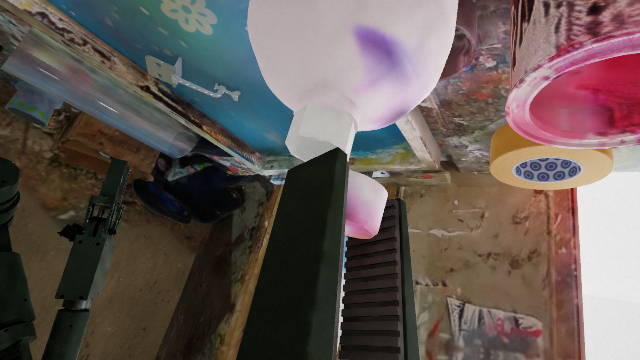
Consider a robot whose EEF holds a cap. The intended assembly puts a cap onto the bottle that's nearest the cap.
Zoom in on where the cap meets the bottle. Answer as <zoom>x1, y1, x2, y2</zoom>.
<zoom>230, 40, 440, 250</zoom>
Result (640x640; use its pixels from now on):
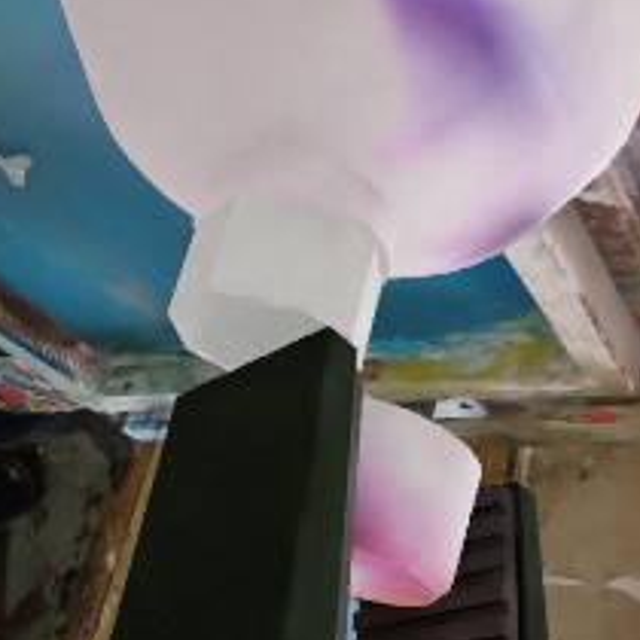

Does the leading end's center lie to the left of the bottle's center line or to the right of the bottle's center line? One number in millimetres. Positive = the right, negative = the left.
+15.1

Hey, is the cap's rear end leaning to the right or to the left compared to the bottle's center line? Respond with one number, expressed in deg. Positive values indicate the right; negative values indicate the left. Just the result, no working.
-4.6

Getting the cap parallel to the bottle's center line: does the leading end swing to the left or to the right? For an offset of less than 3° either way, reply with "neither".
Left

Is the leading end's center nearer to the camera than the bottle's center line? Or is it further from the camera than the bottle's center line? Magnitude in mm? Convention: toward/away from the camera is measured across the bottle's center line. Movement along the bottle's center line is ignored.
Further, 11.0 mm

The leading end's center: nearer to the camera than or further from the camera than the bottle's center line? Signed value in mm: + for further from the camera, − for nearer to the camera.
+11.0
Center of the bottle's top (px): (264, 344)
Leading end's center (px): (372, 444)
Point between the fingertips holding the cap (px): (362, 472)
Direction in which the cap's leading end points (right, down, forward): [0.32, -0.88, 0.34]
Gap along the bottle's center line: 4.2 mm
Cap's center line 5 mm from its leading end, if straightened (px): (364, 483)
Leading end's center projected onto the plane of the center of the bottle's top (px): (380, 413)
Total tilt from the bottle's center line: 4.6°
